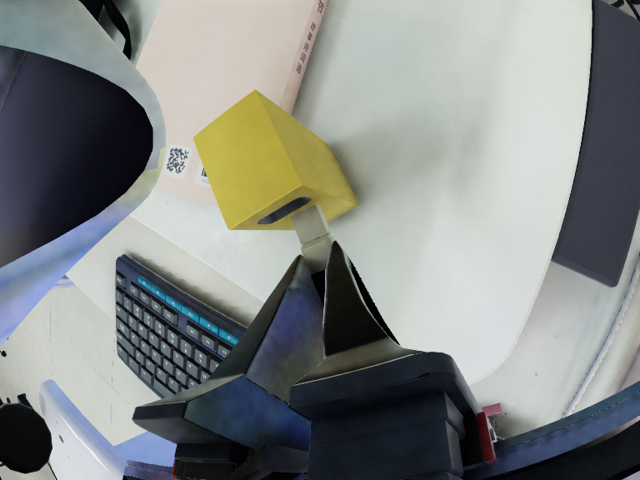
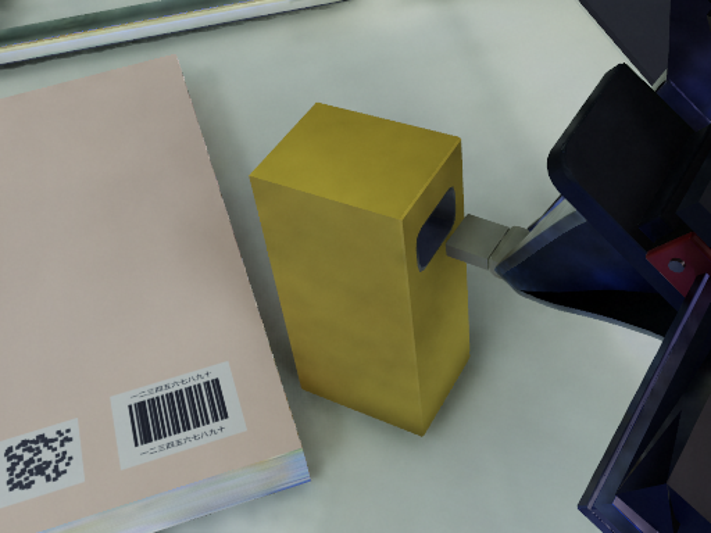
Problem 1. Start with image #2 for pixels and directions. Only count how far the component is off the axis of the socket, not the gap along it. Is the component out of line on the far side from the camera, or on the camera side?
On the far side from the camera, 8.1 mm.
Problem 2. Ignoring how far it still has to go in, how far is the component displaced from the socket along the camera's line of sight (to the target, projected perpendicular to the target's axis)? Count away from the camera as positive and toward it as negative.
+8.1 mm
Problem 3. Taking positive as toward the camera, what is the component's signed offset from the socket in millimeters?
-8.1 mm
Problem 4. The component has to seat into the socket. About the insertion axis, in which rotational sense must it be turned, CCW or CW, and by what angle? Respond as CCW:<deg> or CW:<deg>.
CW:4
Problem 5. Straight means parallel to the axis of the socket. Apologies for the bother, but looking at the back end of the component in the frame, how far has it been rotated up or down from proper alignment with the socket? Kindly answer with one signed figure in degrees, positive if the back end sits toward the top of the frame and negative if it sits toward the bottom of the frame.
-3°
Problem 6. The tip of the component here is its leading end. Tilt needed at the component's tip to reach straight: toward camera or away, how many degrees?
Toward, 3°
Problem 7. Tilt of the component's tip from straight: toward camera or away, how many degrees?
Away, 3°
